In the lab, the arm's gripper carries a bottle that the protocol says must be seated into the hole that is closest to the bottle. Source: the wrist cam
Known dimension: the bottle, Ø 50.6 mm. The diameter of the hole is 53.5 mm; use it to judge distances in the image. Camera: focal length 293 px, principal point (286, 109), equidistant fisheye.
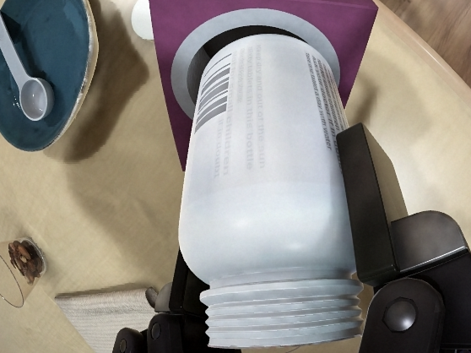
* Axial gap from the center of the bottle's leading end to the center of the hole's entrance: 0.6 mm
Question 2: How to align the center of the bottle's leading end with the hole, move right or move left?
Left
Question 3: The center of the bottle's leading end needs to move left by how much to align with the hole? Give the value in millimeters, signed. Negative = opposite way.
4.3
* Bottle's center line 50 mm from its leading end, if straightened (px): (278, 206)
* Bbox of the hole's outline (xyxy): [186, 25, 324, 132]
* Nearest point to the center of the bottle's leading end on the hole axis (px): (255, 87)
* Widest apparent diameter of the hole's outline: 138 px
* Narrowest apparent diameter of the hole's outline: 106 px
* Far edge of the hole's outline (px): (259, 131)
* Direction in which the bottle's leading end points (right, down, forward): [-0.08, -0.71, 0.69]
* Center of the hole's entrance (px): (255, 86)
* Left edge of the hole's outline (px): (188, 91)
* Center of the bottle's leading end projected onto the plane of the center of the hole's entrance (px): (267, 86)
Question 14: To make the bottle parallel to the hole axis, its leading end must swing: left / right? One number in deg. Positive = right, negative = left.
-1
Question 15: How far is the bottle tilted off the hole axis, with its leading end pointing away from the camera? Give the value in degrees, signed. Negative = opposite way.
-1
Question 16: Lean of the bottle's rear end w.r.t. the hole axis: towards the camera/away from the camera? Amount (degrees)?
Away, 1°
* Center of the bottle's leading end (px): (267, 87)
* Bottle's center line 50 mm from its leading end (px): (275, 207)
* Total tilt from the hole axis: 1°
